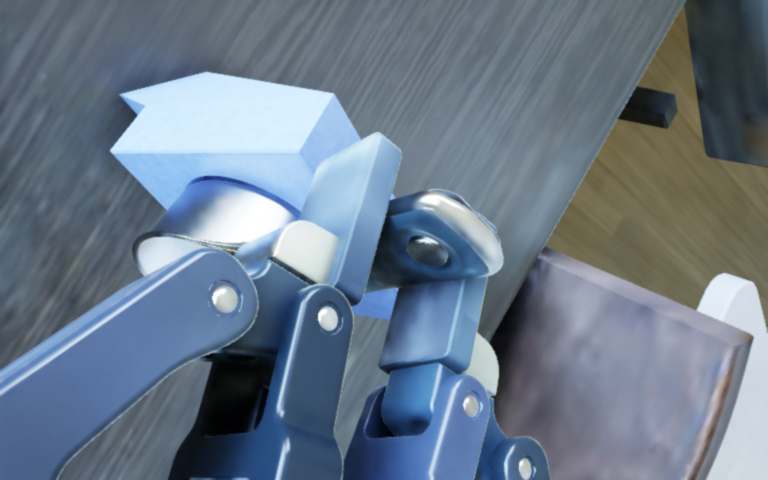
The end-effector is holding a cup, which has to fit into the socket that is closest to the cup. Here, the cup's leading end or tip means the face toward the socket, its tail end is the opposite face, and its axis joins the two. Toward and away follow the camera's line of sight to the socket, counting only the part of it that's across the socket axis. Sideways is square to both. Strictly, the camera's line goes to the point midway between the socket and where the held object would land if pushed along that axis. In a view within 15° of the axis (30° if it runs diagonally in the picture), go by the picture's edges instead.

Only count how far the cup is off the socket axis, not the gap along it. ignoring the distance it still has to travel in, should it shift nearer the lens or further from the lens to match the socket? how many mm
further from the lens, 3.0 mm
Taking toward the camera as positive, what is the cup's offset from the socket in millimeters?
3.0 mm
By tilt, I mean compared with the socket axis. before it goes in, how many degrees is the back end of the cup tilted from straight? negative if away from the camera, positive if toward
+2°
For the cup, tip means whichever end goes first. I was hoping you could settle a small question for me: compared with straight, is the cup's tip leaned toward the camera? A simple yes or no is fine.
No
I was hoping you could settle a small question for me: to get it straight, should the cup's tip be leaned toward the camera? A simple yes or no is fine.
Yes
